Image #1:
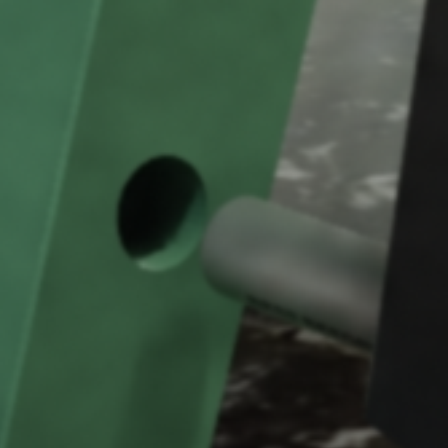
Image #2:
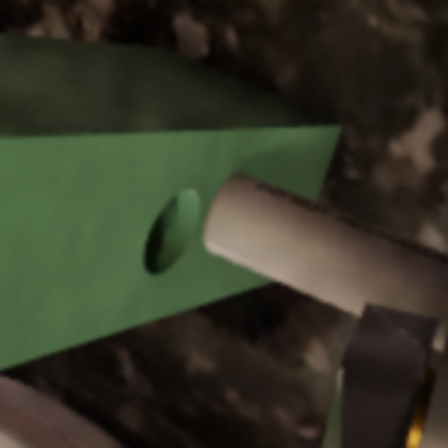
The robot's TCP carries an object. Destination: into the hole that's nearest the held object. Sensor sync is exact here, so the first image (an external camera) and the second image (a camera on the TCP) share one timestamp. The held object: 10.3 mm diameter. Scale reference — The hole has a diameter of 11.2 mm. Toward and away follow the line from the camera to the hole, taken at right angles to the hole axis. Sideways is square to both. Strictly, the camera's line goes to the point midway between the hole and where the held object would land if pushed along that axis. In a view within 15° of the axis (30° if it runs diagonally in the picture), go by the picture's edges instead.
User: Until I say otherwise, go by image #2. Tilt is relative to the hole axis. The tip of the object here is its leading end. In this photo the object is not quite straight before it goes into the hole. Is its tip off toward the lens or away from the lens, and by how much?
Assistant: Toward the lens, 2°

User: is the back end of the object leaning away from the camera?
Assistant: yes

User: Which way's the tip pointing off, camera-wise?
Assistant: Toward the camera.

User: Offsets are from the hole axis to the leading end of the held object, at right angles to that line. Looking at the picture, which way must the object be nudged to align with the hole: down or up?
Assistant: Down

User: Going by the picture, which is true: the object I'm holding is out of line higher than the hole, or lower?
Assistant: higher

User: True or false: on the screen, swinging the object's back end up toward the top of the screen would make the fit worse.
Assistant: True

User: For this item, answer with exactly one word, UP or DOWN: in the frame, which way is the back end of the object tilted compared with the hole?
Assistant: UP
